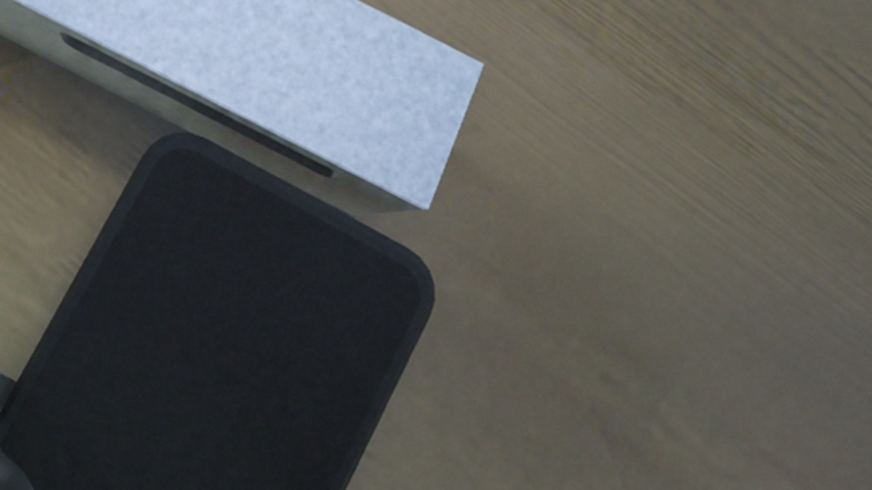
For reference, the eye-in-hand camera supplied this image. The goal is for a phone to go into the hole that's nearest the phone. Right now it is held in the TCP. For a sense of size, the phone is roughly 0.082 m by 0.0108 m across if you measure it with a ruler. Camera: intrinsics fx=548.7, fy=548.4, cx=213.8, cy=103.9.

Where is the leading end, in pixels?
(302, 191)
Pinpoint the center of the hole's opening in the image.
(197, 106)
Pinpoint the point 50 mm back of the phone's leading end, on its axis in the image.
(211, 366)
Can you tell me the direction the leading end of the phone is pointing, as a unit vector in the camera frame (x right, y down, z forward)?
[0.48, -0.87, 0.09]
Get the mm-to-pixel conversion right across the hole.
3.7
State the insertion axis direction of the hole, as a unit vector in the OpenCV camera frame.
[0.44, -0.86, 0.25]
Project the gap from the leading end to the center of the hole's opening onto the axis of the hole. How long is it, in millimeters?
8.0 mm
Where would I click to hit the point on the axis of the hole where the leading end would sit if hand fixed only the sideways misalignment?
(183, 132)
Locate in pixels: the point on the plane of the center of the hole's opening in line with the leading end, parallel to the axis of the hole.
(314, 164)
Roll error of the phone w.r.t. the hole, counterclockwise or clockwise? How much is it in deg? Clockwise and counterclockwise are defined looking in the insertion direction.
Counterclockwise, 4 degrees
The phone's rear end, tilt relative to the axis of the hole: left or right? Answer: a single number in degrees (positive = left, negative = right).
2
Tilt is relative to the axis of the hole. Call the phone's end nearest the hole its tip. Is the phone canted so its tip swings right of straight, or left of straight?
Right
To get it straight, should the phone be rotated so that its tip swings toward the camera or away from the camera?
Away from the camera
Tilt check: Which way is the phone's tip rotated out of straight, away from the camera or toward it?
The tip is rotated 9° toward the camera.
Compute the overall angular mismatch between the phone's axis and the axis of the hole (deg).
9 degrees
